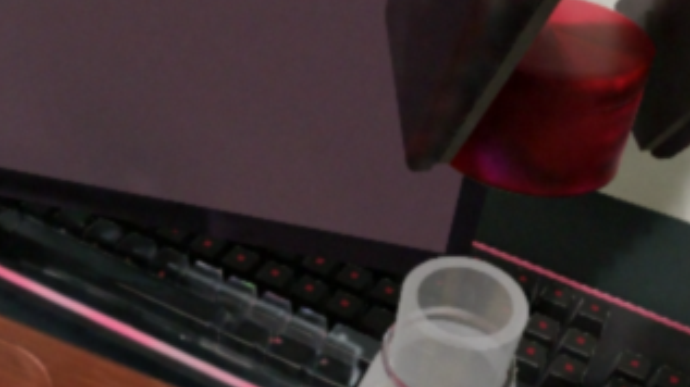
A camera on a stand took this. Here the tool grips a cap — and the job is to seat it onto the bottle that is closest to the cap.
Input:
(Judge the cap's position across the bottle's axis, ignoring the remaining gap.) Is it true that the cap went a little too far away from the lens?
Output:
Yes

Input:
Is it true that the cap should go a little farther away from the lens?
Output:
No

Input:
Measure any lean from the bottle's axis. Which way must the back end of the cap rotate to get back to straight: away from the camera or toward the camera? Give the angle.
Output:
Toward the camera, 3°

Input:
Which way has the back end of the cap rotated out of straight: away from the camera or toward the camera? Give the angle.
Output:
Away from the camera, 3°

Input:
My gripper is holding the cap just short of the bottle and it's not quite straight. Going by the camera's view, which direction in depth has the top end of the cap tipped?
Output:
Away from the camera

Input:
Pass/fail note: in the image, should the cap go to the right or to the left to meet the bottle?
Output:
To the left

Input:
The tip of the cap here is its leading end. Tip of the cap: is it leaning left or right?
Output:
Right.
